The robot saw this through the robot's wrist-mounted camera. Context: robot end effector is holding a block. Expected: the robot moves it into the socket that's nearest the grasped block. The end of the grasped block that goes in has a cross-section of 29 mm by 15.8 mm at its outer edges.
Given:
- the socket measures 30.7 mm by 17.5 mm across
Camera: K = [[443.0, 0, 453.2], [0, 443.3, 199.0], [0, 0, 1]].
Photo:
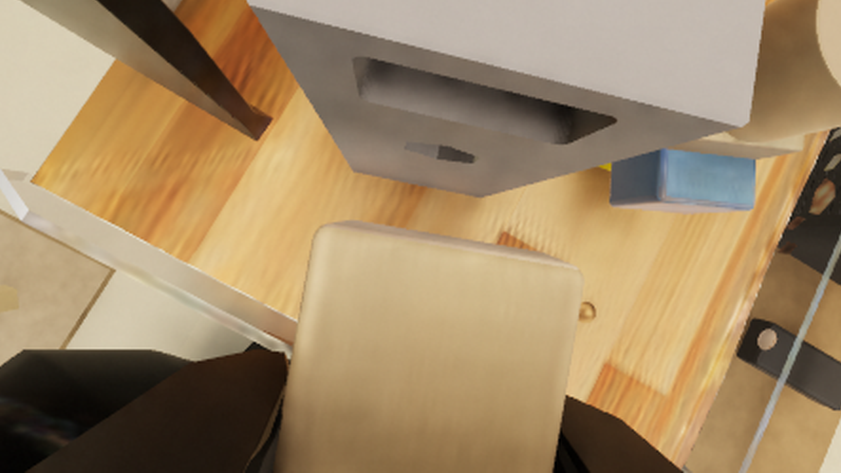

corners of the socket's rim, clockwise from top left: (350, 53), (624, 119), (563, 146), (360, 100)
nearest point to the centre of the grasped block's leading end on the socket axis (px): (452, 239)
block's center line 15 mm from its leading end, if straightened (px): (426, 366)
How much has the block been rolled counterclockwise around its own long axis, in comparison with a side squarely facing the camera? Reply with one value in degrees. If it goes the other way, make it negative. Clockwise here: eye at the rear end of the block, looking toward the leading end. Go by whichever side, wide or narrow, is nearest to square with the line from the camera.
-3
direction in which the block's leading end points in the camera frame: [0.17, -0.98, 0.02]
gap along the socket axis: 17 mm
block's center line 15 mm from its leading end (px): (428, 363)
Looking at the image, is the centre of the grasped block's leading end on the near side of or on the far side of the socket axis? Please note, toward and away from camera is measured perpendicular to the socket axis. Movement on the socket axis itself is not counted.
near side
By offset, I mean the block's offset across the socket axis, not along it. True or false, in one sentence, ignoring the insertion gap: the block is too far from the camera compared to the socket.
False, it is not too far from the camera.
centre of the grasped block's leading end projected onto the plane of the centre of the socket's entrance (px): (476, 103)
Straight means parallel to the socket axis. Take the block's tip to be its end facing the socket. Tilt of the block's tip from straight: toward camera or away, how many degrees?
Toward, 4°
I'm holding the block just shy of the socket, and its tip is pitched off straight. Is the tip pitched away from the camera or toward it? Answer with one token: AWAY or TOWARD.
TOWARD
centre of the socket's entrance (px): (476, 108)
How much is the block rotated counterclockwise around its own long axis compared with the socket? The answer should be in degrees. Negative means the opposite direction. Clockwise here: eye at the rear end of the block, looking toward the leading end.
5
